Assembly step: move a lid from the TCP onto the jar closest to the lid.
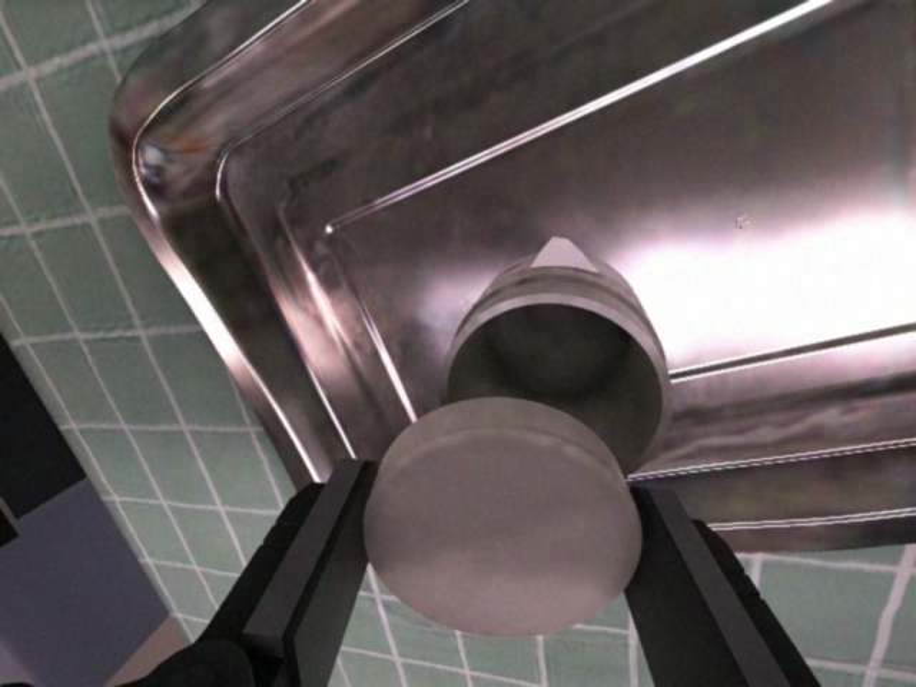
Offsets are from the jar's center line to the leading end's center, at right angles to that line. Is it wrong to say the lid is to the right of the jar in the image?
Yes
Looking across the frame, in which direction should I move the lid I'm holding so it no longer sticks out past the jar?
To the right.
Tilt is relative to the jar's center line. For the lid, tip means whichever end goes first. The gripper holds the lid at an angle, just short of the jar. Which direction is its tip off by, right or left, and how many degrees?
Left, 10 degrees
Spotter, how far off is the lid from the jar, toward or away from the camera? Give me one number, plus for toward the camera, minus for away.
-23.7 mm
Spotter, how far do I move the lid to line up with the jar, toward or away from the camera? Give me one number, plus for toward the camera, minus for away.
+23.7 mm
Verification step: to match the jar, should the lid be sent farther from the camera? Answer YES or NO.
NO
